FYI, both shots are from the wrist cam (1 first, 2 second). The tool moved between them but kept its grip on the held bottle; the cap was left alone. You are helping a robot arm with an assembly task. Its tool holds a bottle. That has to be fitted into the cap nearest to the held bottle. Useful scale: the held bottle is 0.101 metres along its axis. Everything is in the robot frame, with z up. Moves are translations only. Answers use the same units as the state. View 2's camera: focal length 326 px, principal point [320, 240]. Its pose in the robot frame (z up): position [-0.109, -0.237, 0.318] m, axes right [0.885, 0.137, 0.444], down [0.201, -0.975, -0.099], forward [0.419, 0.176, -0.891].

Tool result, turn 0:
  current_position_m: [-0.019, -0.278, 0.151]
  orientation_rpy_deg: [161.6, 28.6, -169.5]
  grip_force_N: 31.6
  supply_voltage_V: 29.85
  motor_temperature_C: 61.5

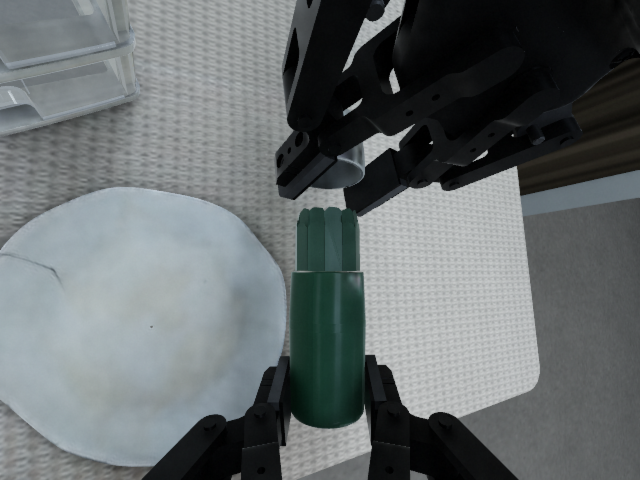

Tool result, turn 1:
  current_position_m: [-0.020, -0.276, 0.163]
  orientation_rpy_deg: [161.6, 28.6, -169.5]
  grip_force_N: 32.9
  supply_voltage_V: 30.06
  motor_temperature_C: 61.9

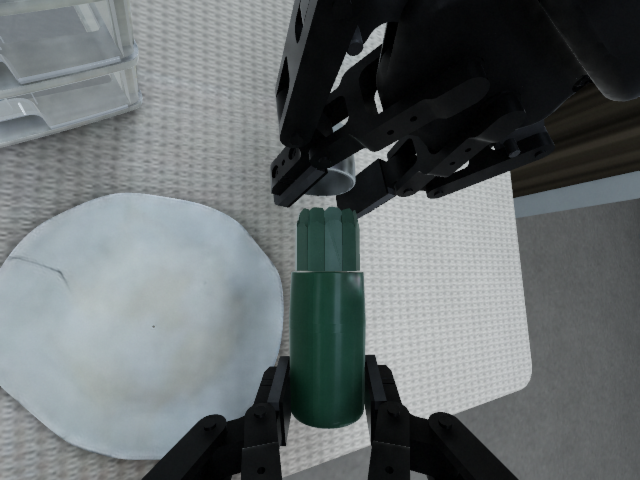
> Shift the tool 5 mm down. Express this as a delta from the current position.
[0.000, 0.000, -0.005]
